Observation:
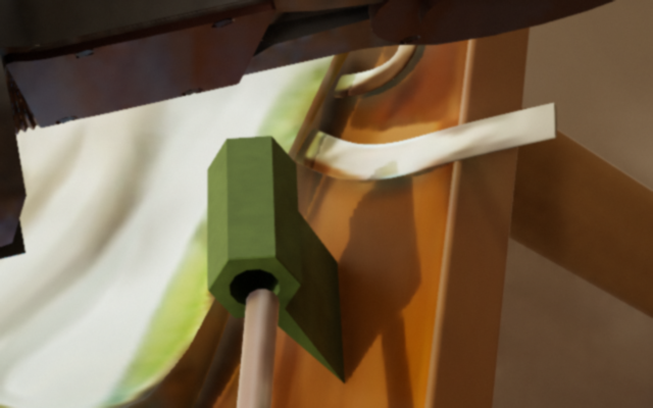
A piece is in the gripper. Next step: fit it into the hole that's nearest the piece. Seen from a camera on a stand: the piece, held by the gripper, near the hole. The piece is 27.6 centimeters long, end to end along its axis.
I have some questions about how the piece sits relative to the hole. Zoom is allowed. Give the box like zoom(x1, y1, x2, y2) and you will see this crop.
zoom(200, 250, 350, 400)
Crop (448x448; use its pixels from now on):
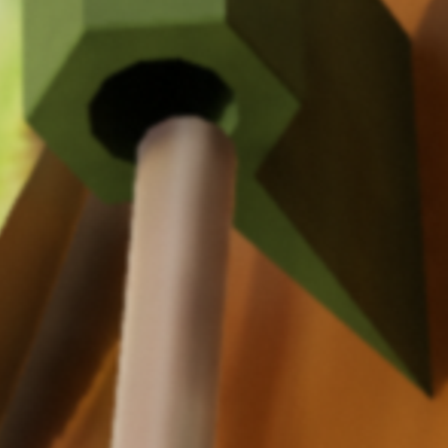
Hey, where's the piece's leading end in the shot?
[187, 151]
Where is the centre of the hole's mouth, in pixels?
[163, 113]
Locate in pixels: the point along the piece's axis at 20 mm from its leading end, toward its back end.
[174, 294]
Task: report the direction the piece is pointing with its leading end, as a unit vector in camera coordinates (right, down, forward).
[0.04, -0.61, 0.79]
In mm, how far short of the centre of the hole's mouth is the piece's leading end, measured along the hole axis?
4.3 mm
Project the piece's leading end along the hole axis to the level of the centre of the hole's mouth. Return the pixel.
[187, 118]
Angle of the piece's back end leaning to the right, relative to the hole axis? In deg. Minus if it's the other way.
-4
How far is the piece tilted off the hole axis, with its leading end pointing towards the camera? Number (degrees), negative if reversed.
-4
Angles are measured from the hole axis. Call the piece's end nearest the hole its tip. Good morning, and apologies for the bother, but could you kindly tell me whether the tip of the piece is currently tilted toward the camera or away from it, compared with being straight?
Away
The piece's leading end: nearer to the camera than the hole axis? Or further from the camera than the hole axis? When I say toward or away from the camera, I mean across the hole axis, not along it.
further
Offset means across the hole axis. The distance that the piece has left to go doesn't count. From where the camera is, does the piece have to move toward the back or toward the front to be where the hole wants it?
front
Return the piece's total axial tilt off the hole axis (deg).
6
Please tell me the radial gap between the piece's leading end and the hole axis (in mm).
2.3
